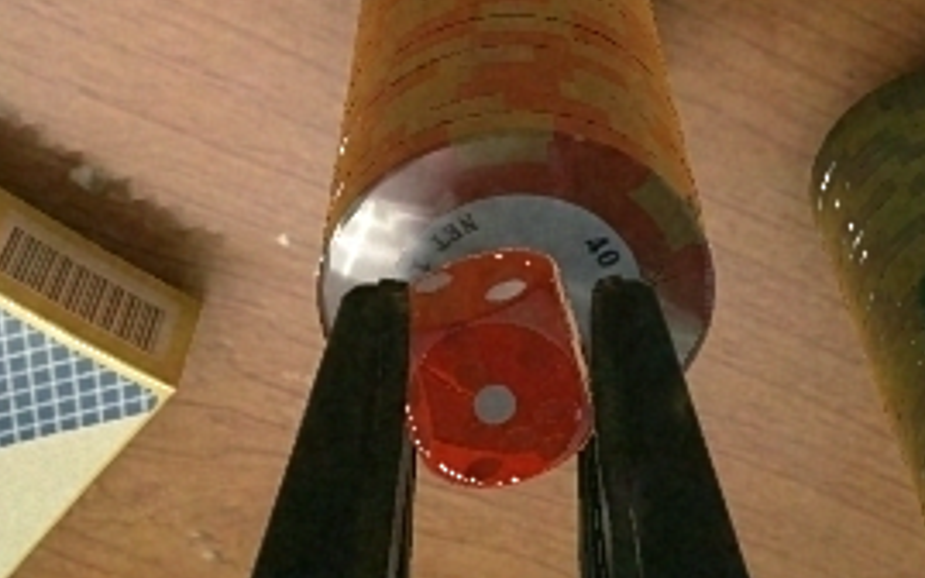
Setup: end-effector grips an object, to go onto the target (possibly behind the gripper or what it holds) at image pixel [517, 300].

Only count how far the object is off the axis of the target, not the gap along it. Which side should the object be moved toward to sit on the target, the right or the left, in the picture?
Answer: right

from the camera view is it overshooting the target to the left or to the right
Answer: to the left

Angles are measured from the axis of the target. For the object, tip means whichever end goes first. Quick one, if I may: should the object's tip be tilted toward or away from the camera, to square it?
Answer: Toward

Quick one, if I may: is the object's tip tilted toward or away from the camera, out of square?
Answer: Away
